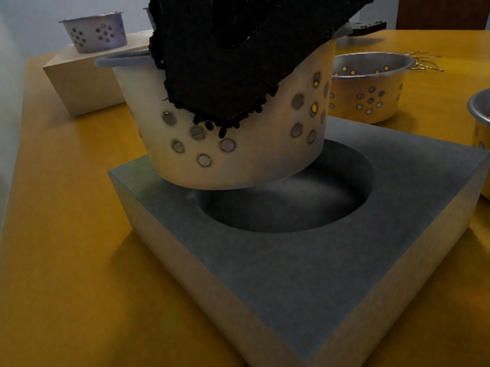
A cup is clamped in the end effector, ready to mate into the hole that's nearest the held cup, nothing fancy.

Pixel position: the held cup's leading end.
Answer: [237, 151]

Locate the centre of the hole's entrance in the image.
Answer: [279, 172]

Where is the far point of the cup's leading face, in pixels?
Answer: [238, 126]

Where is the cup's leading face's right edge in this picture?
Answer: [320, 142]

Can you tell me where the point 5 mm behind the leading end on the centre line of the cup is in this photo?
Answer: [236, 138]

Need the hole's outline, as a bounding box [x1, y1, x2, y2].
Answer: [193, 135, 375, 232]

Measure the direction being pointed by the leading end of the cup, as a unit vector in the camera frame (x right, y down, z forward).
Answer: [0.11, 0.88, 0.47]

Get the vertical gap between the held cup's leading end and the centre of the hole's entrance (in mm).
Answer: 9 mm

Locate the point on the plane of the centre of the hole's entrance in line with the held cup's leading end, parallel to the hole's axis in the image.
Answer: [241, 171]

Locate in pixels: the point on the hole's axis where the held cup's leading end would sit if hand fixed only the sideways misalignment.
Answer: [278, 151]

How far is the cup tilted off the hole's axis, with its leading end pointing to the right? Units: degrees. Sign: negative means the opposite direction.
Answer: -1

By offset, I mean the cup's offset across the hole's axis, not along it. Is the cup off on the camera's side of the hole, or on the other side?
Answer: the other side

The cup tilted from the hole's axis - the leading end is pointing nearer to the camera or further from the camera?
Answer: Nearer

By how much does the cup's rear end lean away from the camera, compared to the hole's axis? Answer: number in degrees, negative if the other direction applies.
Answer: 5
